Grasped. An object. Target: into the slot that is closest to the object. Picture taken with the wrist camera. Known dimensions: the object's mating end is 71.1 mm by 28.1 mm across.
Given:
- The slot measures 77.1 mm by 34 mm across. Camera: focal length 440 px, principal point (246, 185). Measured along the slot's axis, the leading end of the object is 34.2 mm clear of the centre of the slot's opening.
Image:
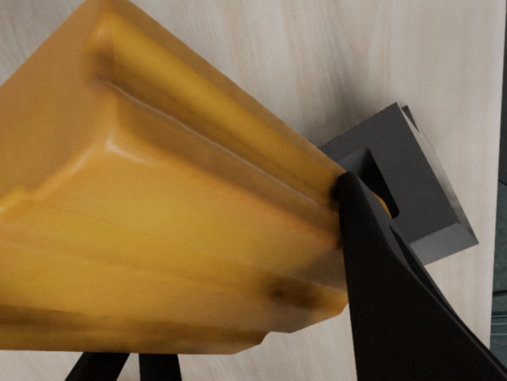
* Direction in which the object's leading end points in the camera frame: [0.59, 0.31, 0.75]
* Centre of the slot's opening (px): (303, 219)

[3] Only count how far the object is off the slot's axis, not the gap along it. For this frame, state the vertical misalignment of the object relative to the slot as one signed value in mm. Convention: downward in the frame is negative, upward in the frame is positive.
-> -21.8 mm
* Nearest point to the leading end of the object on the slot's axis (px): (259, 197)
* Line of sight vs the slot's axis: 32°
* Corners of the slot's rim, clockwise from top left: (228, 222), (368, 144), (400, 214), (243, 288)

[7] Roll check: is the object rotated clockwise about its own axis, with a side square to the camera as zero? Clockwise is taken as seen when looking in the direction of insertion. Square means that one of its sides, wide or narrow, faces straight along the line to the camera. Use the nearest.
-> No

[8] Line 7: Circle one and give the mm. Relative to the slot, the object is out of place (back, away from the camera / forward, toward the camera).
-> Forward, toward the camera, 30.7 mm

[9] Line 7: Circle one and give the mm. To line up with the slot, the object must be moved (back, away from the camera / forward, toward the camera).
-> Back, away from the camera, 30.7 mm
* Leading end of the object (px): (304, 282)
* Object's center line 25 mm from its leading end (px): (262, 270)
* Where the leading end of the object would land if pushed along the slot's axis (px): (347, 294)
